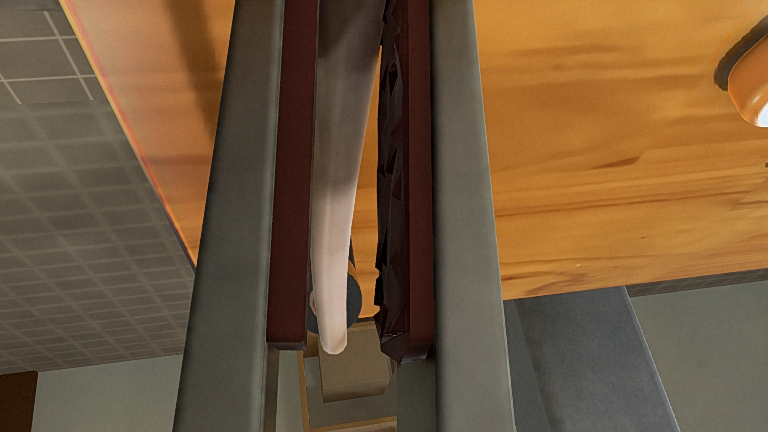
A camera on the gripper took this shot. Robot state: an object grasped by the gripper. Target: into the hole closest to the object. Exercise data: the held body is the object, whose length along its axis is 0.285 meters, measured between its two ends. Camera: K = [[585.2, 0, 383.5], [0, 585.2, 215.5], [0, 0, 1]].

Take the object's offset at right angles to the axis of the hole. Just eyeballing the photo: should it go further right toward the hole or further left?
It should go further left.
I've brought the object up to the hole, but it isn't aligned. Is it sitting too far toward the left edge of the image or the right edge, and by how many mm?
The right edge, 2 mm
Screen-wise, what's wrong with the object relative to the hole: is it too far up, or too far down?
It's too far down on the screen.
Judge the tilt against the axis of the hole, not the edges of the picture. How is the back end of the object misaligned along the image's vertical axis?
Tilted up
